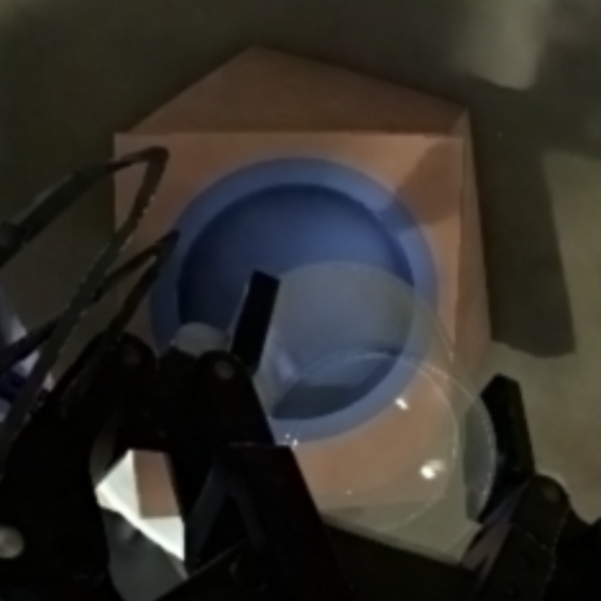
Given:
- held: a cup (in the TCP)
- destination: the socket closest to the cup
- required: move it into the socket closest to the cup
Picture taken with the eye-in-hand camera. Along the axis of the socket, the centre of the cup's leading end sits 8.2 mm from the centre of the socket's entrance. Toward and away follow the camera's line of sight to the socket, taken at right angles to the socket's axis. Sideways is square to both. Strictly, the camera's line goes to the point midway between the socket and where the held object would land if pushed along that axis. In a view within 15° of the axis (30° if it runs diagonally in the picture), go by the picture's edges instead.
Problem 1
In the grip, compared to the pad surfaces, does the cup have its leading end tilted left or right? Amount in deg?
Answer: right, 2°
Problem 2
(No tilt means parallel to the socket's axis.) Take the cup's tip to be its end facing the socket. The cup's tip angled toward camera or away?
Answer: away
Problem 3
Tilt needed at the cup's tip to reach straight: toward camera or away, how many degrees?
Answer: Toward, 6°
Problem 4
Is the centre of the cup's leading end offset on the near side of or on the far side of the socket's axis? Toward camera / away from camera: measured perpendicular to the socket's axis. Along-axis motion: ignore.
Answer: far side
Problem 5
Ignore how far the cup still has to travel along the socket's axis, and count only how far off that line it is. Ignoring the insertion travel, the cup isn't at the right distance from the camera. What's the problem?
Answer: It's too far from the camera.
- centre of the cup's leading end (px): [337, 381]
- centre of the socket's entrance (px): [296, 305]
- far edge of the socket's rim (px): [347, 407]
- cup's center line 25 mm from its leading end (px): [346, 400]
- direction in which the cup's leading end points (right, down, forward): [-0.20, -0.16, 0.97]
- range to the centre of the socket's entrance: 22.5 cm
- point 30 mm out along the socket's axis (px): [307, 328]
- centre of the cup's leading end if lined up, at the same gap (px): [299, 311]
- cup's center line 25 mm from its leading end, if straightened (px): [351, 409]
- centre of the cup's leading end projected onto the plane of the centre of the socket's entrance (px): [333, 374]
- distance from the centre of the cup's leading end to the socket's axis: 25.8 mm
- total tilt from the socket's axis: 6°
